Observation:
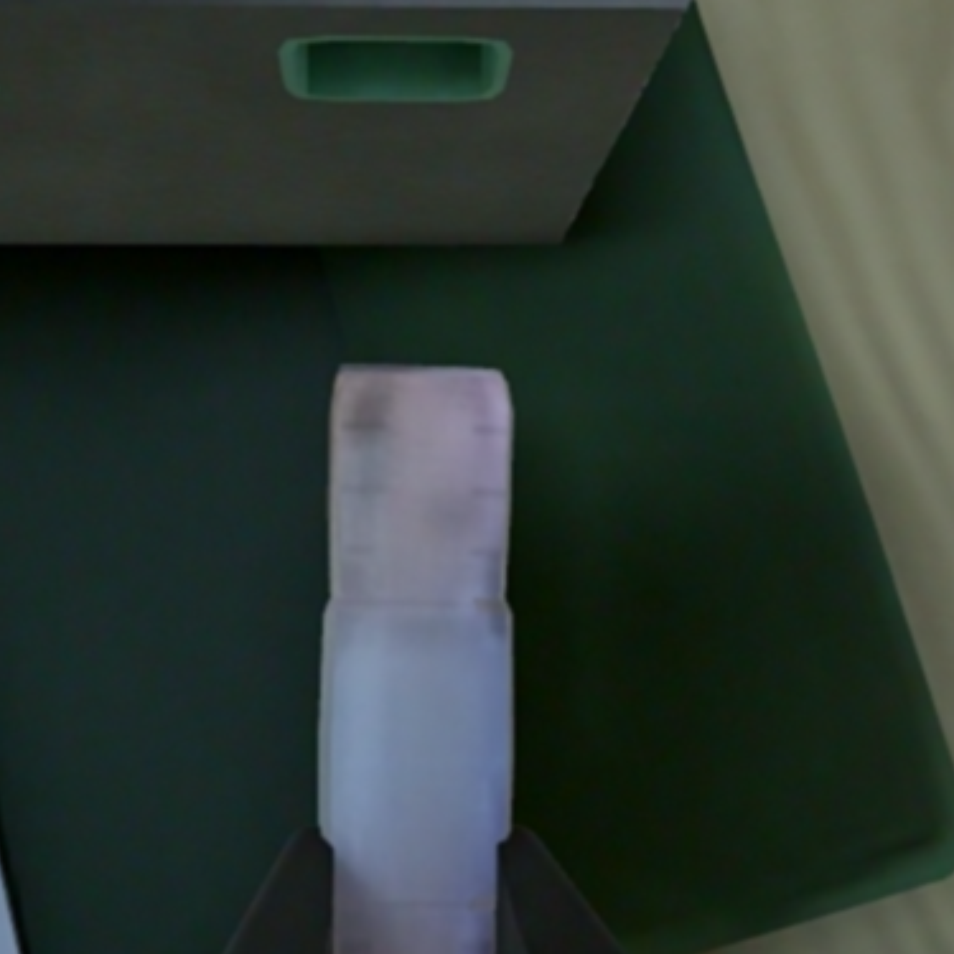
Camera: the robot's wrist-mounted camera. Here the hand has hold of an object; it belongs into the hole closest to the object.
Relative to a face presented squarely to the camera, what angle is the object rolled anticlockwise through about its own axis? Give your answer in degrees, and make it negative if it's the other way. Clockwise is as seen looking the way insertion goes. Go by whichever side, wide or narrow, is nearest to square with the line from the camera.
-6
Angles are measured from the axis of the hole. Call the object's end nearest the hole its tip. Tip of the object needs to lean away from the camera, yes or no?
No
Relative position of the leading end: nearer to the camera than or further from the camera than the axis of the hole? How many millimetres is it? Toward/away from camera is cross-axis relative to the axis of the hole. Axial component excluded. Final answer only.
further, 9.5 mm
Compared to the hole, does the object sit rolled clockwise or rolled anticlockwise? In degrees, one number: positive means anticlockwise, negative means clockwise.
-4
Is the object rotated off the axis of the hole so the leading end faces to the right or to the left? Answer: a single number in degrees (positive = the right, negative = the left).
+1
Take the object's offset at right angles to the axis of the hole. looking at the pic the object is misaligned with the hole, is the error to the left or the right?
to the right
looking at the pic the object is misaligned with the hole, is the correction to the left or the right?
to the left
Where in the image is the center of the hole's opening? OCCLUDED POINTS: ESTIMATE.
(395, 70)
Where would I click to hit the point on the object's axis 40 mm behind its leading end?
(412, 862)
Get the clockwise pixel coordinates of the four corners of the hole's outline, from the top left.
(288, 40), (502, 41), (489, 98), (298, 97)
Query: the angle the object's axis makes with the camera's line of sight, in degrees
77°
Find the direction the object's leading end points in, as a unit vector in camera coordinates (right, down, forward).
[0.02, -0.99, 0.14]
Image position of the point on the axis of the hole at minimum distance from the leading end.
(394, 352)
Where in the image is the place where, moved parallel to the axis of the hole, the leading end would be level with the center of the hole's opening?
(419, 112)
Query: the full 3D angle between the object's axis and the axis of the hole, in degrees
4°
